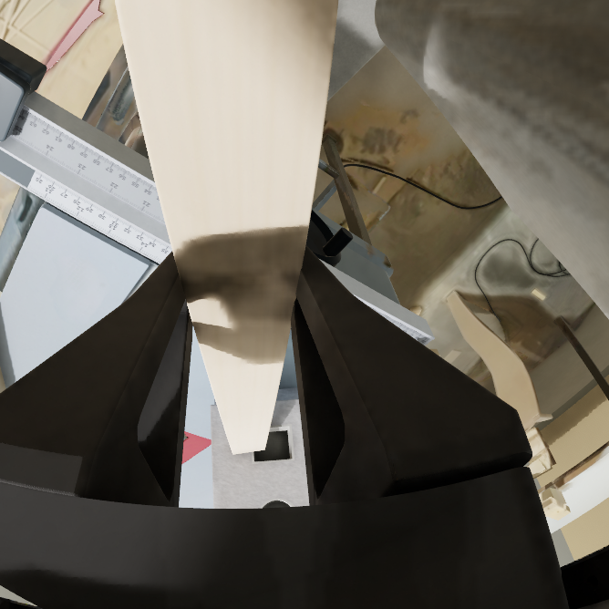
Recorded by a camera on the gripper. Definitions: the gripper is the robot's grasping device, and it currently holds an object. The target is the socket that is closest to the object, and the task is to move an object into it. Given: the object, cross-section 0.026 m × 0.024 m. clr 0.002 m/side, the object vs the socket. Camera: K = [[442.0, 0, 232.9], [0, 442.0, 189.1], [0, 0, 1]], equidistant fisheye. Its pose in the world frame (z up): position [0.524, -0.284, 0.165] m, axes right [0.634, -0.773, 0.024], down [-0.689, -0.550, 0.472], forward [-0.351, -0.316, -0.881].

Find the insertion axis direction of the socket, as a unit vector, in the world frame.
[-0.68, -0.63, -0.37]
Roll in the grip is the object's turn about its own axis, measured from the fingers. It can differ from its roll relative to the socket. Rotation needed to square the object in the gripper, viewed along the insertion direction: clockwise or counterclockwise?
Clockwise
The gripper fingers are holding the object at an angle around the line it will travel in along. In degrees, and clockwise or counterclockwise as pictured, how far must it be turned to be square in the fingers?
8 degrees, clockwise
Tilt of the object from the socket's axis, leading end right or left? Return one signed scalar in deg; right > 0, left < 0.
-1
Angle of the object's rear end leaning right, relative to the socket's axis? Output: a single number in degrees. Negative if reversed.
+1
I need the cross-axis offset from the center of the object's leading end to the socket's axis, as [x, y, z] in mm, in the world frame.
[11.9, -16.2, 5.7]
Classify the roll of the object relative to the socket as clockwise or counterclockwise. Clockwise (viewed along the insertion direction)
counterclockwise
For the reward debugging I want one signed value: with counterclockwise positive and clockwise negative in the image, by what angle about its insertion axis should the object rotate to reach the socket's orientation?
-6°
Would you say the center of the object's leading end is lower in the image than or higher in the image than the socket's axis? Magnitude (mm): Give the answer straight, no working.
5.3 mm higher
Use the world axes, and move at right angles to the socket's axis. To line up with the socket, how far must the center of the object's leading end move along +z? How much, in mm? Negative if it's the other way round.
+5.7
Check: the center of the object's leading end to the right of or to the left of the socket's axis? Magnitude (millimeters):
20.2 mm left
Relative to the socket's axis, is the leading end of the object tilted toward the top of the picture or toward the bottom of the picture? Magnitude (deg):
1 degree down
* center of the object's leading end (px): (246, 438)
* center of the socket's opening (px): (272, 443)
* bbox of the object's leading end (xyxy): [228, 422, 265, 454]
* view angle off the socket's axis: 8 degrees
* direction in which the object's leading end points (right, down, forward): [0.04, 0.66, 0.75]
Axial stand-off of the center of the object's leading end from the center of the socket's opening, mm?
Hard to tell from nearly end-on: probably 0 to 22 mm. A side view would settle it.
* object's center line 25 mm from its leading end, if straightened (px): (245, 433)
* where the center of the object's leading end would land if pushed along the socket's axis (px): (246, 438)
